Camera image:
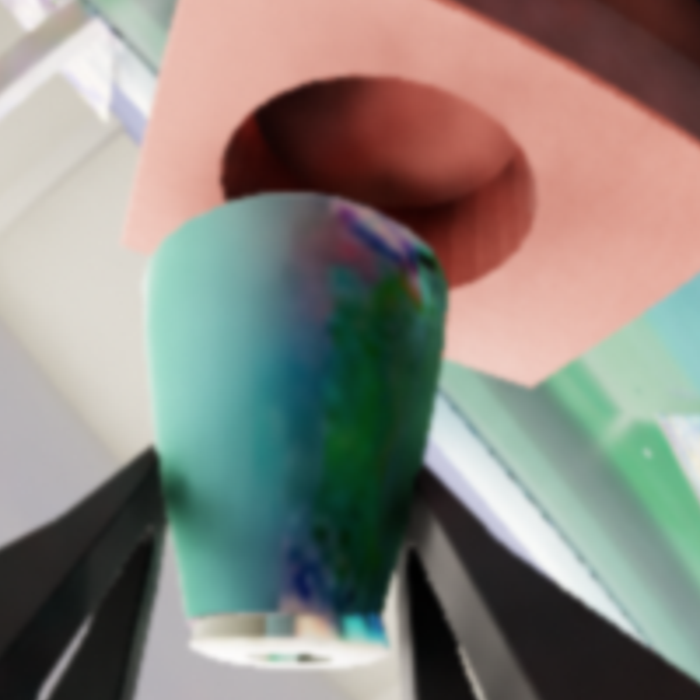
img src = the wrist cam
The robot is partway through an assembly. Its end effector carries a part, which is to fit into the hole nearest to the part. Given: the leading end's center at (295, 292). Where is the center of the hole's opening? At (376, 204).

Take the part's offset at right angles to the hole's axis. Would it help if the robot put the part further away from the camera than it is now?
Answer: No

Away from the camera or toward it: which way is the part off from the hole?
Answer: away

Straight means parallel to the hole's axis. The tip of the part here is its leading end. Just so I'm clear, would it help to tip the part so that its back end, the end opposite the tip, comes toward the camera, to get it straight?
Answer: No

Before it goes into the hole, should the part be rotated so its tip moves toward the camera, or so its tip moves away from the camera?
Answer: It should be rotated so its tip moves toward the camera.

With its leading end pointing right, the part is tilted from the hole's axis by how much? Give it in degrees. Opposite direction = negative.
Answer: -8.0

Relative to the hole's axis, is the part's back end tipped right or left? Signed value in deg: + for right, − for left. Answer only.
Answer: 8.0
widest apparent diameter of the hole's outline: 318 px
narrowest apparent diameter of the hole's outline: 218 px
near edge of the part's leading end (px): (305, 186)
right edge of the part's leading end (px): (433, 302)
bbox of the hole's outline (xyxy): [221, 76, 536, 296]
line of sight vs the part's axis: 51.0°
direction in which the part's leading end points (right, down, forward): [0.06, -0.77, 0.64]

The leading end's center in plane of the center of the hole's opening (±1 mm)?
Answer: no
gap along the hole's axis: 13.8 mm
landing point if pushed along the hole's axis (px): (306, 241)
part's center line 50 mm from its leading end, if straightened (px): (244, 527)
